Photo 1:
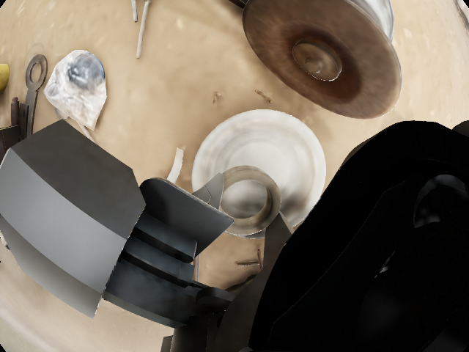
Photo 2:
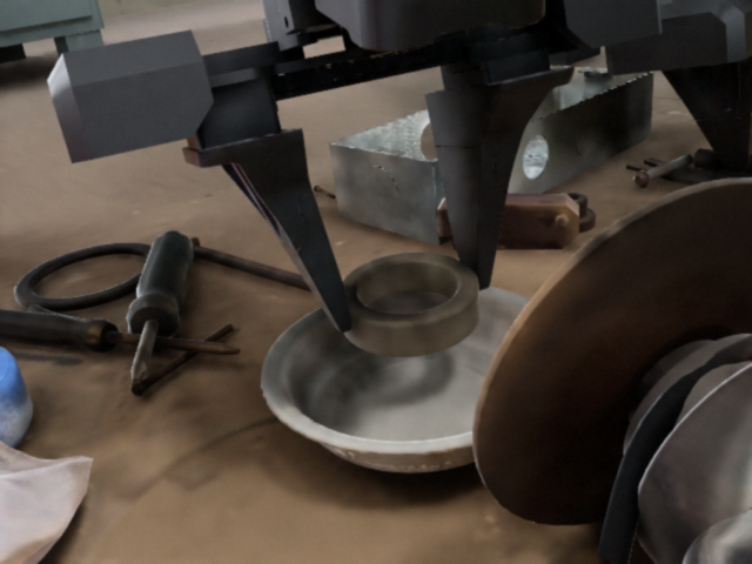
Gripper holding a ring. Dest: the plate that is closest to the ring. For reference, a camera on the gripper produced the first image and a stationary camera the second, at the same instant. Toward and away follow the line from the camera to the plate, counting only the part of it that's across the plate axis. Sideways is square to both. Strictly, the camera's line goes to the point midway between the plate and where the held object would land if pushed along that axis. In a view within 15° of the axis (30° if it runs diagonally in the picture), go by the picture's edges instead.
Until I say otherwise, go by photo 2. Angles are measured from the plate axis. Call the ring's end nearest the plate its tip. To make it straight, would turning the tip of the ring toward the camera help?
Yes
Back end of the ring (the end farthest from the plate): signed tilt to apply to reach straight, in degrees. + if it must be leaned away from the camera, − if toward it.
4.0°
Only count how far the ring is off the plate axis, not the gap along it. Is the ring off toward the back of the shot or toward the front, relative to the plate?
Toward the back
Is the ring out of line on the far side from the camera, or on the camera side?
On the far side from the camera, 18 mm.
